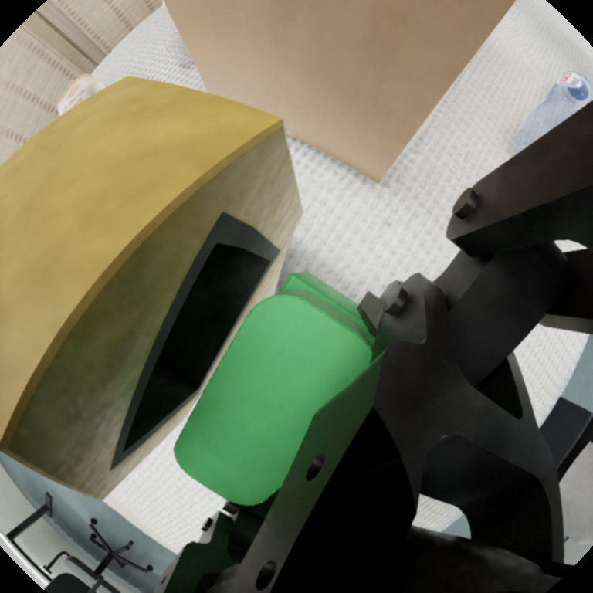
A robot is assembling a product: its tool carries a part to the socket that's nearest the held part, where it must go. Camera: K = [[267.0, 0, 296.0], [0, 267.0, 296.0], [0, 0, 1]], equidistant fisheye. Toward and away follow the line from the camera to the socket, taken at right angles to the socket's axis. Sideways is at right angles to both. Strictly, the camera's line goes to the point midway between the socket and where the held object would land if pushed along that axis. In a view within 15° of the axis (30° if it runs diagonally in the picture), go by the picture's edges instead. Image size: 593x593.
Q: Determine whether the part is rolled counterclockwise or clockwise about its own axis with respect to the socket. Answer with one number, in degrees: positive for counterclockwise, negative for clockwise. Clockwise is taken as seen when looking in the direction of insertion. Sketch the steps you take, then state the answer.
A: Across its leading end, its midline runs from (203, 418) to (294, 270)
Matched to the socket, that would run from (200, 422) to (295, 270)
So it's rolled about 5° counterclockwise
So: 5

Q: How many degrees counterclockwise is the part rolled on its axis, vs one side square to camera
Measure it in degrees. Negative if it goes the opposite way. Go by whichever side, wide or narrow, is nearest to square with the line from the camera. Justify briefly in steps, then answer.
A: Across its leading end, its midline runs from (203, 418) to (294, 270)
Square to the camera, that would run from (188, 433) to (295, 278)
So it's rolled about 27° counterclockwise
So: 27

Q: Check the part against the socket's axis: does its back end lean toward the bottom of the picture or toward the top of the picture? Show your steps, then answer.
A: Leading end at (241, 355)
20 mm back along its center line: (294, 390)
If it were straight, that would be at (295, 389)
The difference has a component of 1.8 px toward the bottom of the picture
At about 3.15 px/mm, that's 1.8 / 3.15 = 0.6 mm
Its back end leans asin(0.6 / 20) = 2° that way, so its leading end points toward the top of the picture
So: down

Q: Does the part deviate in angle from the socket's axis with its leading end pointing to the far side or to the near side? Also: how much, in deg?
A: far side, 1°

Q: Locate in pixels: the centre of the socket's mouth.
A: (202, 345)

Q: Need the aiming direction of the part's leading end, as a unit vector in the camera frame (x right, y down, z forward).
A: [-0.84, -0.55, 0.06]

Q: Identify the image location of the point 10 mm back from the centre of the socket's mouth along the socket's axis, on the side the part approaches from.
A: (229, 363)

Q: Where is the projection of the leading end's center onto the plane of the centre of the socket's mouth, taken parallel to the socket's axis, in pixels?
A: (211, 335)
